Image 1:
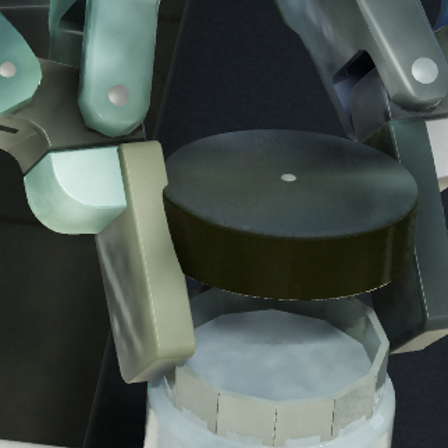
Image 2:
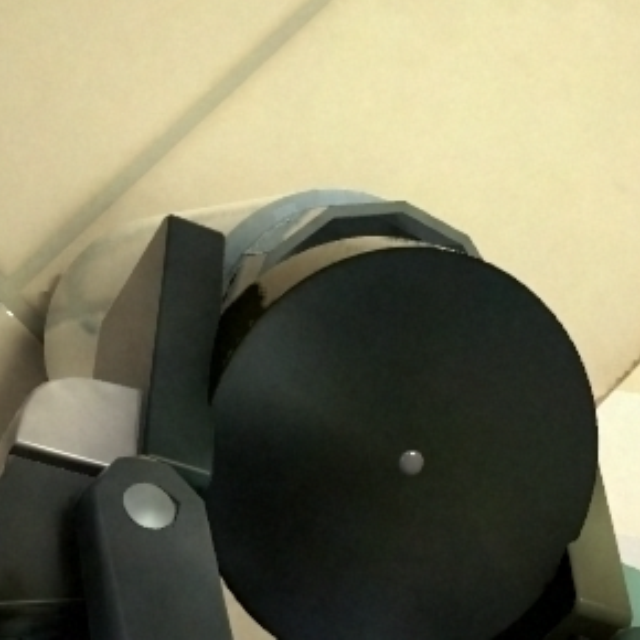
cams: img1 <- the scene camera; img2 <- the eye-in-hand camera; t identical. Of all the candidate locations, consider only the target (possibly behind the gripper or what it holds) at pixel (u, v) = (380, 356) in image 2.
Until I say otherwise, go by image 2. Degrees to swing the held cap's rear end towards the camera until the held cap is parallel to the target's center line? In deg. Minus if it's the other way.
-5

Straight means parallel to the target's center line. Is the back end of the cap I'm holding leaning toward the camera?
Yes.

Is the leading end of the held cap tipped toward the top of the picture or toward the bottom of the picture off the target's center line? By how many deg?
Up, 9°

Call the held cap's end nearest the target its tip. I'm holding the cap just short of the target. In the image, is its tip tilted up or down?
Up

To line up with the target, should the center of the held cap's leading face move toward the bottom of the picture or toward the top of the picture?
Up

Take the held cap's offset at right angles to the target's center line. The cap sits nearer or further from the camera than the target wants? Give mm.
Nearer, 6.1 mm.

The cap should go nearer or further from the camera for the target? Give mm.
Further, 6.1 mm.
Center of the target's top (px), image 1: (276, 337)
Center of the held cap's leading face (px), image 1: (283, 244)
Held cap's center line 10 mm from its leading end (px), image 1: (287, 190)
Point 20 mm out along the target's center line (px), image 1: (285, 240)
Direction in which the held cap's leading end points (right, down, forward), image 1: [-0.05, 0.89, 0.46]
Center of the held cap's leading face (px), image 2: (369, 435)
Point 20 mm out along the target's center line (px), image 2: (465, 363)
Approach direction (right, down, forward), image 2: [-0.41, 0.09, 0.91]
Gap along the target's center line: 11.5 mm
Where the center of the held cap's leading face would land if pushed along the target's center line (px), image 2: (325, 427)
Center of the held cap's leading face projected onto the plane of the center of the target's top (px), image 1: (279, 299)
